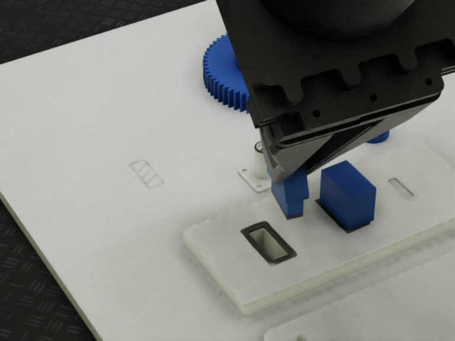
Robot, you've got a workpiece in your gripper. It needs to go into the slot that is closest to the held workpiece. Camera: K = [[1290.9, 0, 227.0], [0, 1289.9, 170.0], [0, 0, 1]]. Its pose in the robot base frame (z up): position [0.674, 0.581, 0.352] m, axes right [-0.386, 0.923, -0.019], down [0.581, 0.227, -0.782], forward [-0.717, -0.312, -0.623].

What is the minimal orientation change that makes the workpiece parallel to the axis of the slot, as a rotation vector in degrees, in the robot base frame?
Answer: [1, 0, 0]
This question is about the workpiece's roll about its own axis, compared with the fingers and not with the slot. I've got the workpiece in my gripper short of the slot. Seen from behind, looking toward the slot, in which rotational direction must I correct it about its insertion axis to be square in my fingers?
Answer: Counter-clockwise
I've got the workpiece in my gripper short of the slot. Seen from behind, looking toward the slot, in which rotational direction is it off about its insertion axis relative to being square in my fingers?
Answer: Clockwise
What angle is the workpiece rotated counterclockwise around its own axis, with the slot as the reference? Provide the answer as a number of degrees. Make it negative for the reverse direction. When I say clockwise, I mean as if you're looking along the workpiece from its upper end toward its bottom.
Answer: -12
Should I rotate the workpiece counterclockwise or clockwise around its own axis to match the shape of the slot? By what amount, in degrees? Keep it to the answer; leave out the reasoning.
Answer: counterclockwise, 12°
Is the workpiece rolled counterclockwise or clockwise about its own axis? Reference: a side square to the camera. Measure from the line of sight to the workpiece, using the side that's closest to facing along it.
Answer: counterclockwise
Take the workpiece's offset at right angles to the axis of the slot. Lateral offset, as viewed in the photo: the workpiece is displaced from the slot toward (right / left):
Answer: Right
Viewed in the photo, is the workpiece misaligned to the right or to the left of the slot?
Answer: Right
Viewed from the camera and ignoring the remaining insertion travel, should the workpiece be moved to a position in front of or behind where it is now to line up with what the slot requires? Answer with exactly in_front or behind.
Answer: in_front
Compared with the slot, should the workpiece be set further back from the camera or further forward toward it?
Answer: Further forward
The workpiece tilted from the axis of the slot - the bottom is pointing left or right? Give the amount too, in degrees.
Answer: left, 1°
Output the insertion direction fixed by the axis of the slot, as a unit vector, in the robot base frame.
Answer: [0.00, 0.00, -1.00]
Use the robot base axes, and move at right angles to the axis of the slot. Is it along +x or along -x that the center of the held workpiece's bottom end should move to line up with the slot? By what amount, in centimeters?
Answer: +x, 1.01 cm
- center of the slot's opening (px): [268, 242]
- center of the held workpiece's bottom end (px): [286, 203]
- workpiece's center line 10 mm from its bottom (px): [287, 183]
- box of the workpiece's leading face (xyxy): [271, 187, 303, 219]
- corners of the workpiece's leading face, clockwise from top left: [271, 191], [286, 187], [303, 216], [287, 219]
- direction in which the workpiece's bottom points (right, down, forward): [0.00, 0.78, 0.62]
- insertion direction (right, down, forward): [0.02, 0.78, 0.62]
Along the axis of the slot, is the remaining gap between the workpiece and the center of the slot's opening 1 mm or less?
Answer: no
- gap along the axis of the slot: 1.33 cm
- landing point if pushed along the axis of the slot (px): [286, 229]
